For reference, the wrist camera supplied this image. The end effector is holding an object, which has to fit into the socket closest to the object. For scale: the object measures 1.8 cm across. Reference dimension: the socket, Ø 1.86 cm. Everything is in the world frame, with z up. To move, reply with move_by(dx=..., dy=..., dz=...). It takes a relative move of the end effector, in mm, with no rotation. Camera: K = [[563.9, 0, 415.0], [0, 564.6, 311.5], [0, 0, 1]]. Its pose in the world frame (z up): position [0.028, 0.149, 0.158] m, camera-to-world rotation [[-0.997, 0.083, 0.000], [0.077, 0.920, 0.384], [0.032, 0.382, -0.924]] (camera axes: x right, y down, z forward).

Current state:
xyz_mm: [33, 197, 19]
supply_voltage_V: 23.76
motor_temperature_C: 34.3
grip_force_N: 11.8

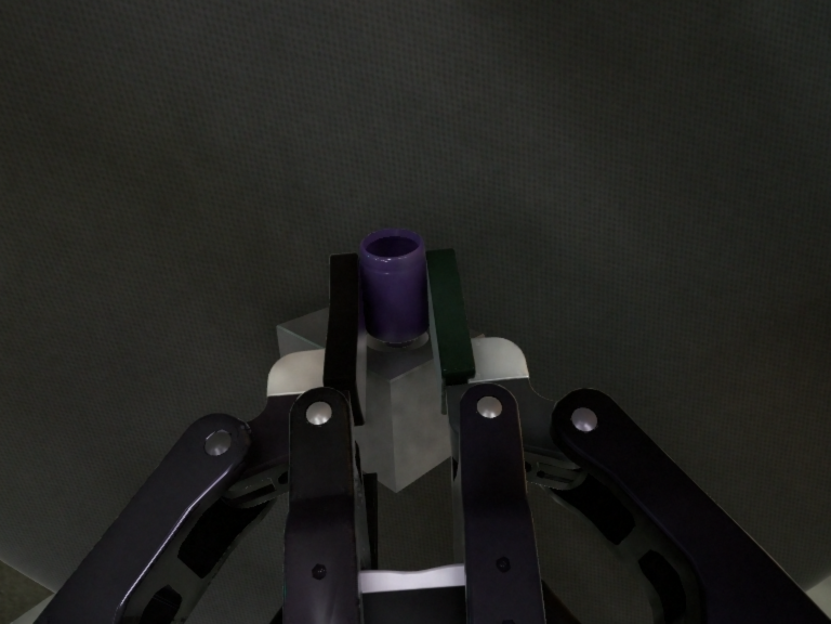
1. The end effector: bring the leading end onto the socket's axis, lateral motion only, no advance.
move_by(dx=1, dy=0, dz=-7)
